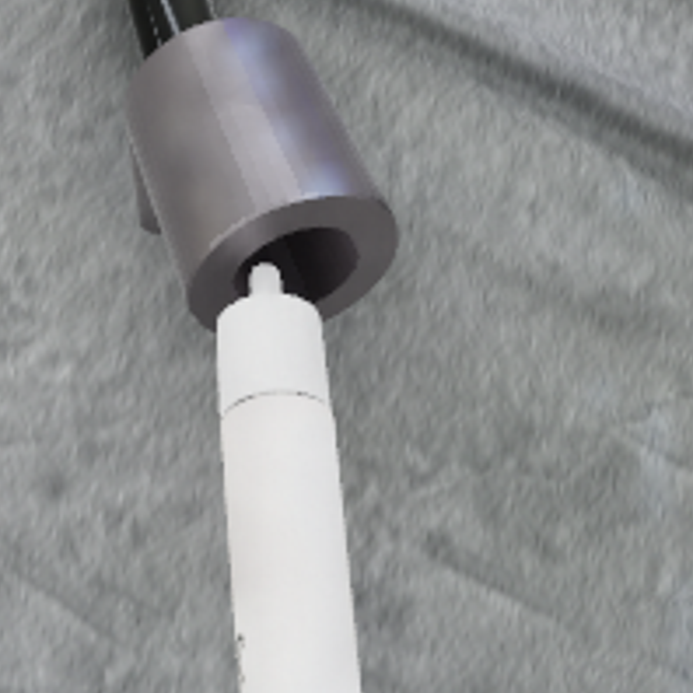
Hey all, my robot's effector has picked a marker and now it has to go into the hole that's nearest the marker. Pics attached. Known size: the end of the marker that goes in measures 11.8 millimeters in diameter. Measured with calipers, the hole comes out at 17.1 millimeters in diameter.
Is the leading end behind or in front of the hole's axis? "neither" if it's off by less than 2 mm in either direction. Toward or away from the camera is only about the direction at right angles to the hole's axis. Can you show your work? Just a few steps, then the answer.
Leading end at (264, 266), hole at (296, 272)
Gap along the axis ≈ 1.7 mm
Pushed straight in, it lands at (260, 256)
Its miss has a component of 29.6 px toward the viewer
Scale that way ≈ 4.58 px/mm
Offset = 29.6 / 4.58 = 6.5 mm
Answer: In front
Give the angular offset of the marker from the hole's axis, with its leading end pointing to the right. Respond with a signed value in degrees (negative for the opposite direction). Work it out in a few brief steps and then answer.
Leading end at (264, 266)
30 mm back along its center line: (282, 491)
If it were straight, that would be at (356, 484)
The difference has a component of 69.6 px to the left
At about 9.64 px/mm, that's 69.6 / 9.64 = 7.2 mm
Its tail end leans asin(7.2 / 30) = 14° that way, so its leading end points to the right
Answer: 14
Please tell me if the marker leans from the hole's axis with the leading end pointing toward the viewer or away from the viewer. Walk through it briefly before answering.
If it were straight, the marker would be seen about 56° from end-on
It's seen about 50° from end-on
Its tail end leans 56 - 50 = 6° toward the viewer, so its leading end points away from the viewer
Answer: Away
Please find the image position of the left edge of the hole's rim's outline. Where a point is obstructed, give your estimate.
(232, 299)
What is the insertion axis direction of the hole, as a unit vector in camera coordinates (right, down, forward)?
[-0.36, -0.75, 0.56]
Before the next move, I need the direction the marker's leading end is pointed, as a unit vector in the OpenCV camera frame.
[-0.10, -0.76, 0.65]
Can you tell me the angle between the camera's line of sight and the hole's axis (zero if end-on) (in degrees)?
57°
